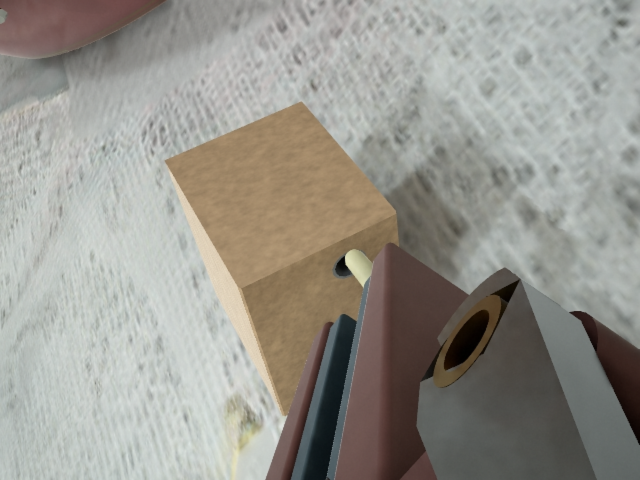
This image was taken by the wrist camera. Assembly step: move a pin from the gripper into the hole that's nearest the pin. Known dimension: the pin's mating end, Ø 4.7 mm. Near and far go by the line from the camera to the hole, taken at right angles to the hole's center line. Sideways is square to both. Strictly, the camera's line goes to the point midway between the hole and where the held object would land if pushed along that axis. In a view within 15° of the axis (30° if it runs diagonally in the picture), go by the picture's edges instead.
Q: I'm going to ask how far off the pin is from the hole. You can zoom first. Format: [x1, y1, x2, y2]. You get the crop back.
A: [270, 160, 400, 290]
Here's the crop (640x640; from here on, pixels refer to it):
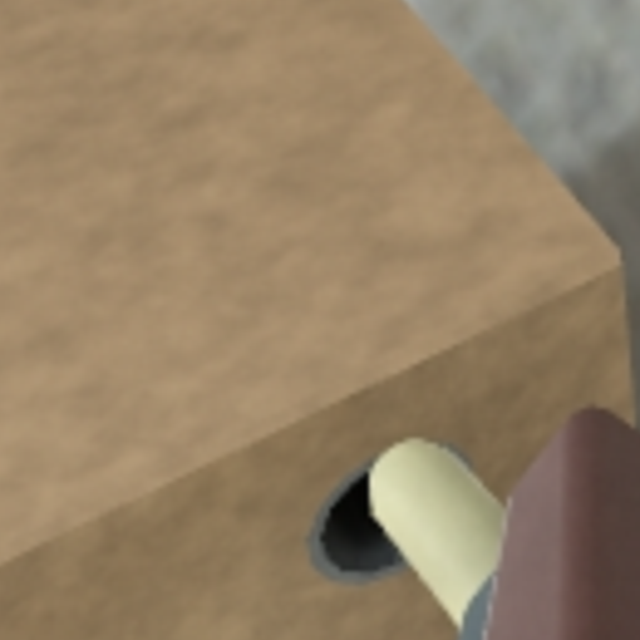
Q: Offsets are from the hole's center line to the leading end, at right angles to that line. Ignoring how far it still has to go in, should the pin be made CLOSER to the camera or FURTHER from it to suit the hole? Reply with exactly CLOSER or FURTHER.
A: FURTHER
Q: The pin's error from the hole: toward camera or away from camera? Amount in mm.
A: Toward camera, 7.2 mm.
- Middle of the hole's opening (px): [391, 513]
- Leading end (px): [397, 465]
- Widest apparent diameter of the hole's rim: 161 px
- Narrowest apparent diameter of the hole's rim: 93 px
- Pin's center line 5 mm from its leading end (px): [479, 561]
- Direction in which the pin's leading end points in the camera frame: [-0.53, -0.64, 0.55]
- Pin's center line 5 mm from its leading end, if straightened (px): [468, 560]
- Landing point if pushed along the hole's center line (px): [345, 396]
